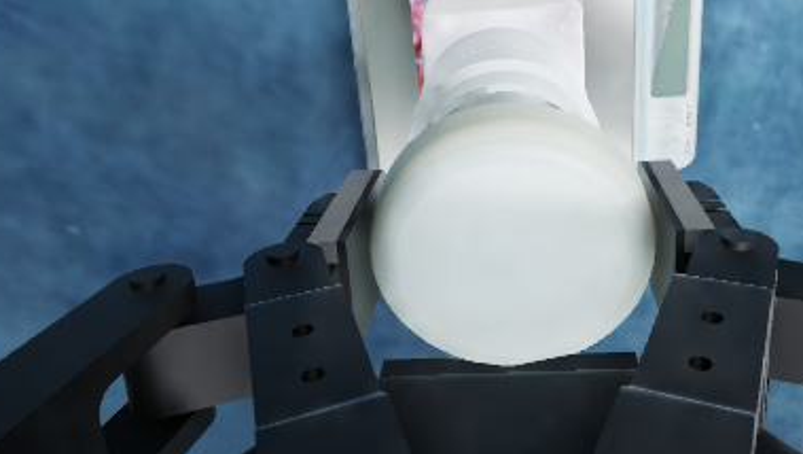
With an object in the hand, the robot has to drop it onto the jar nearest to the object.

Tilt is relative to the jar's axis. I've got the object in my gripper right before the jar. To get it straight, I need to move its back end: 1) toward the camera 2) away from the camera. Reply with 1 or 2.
1
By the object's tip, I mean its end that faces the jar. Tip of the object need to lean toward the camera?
No
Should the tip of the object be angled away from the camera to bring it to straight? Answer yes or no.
yes
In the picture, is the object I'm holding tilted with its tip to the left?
No
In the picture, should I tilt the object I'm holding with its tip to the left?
Yes
